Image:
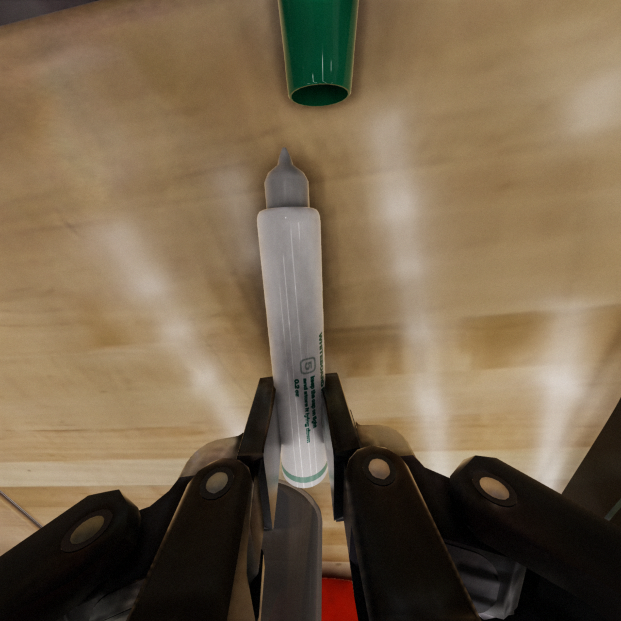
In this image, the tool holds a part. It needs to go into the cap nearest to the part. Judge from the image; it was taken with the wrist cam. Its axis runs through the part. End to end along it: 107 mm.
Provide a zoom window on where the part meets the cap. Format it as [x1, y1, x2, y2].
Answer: [100, 60, 400, 360]
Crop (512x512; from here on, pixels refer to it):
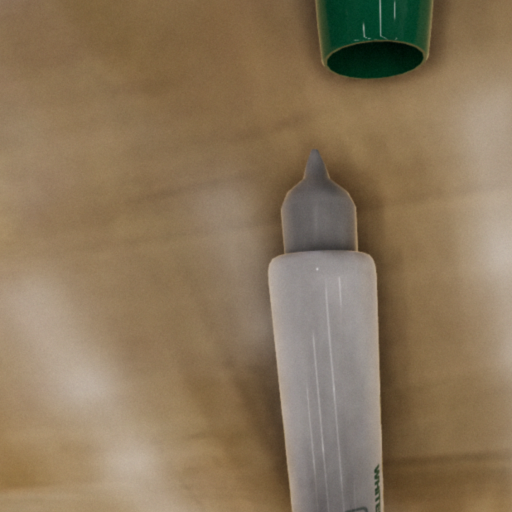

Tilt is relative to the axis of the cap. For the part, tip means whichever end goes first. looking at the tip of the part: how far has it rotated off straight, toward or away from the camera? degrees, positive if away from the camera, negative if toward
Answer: +9°

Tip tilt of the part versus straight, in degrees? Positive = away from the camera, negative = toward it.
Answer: +9°

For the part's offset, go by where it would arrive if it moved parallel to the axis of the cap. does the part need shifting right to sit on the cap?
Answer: yes

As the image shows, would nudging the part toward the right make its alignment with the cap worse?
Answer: No
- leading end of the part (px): (314, 150)
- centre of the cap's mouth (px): (375, 61)
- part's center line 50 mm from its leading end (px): (334, 458)
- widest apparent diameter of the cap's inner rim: 97 px
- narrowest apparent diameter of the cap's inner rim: 36 px
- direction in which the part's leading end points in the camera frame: [-0.04, -0.96, -0.28]
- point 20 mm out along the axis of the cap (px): (377, 219)
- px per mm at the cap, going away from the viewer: 2.7

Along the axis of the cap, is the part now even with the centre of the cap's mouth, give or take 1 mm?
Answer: no
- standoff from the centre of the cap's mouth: 10.3 mm
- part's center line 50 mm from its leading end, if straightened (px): (334, 442)
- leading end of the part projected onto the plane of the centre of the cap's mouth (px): (308, 62)
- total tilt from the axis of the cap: 9°
